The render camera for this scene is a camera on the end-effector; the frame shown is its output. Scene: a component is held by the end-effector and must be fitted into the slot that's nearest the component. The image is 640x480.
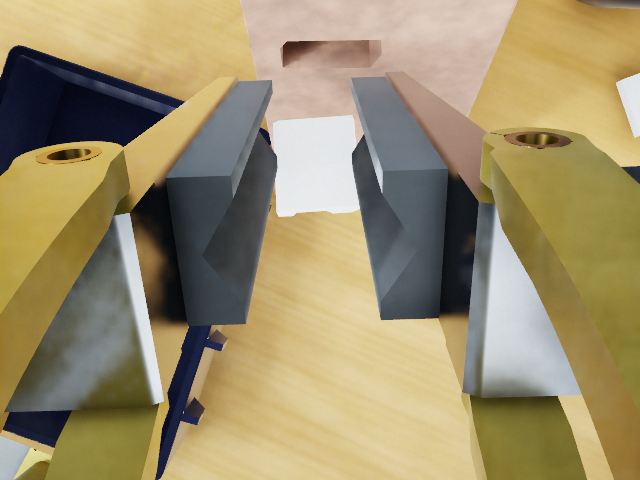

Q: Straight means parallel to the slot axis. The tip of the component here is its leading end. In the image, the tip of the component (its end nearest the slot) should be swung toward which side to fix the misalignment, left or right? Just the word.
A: right
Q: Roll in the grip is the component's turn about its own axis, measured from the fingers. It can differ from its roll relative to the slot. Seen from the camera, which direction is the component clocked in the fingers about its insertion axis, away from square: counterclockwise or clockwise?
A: counterclockwise
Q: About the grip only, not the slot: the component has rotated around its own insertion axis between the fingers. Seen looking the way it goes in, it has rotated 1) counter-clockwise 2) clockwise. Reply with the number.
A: 1
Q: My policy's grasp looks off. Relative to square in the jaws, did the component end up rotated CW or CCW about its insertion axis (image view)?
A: CCW
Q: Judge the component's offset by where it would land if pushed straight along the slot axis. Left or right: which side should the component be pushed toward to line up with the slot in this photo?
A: right
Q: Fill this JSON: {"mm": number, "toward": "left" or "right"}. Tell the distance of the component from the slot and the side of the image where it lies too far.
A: {"mm": 4.3, "toward": "left"}
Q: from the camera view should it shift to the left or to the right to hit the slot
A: to the right
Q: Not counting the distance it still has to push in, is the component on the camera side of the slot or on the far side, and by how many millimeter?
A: On the far side, 5.7 mm.
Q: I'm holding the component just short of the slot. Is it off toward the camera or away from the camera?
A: It's off away from the camera.
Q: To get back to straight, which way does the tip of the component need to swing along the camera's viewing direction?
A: Away from the camera
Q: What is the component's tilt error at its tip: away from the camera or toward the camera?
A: The tip is off by 7° toward the camera.
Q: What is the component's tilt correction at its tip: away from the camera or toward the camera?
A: The tip needs 7° away from the camera.
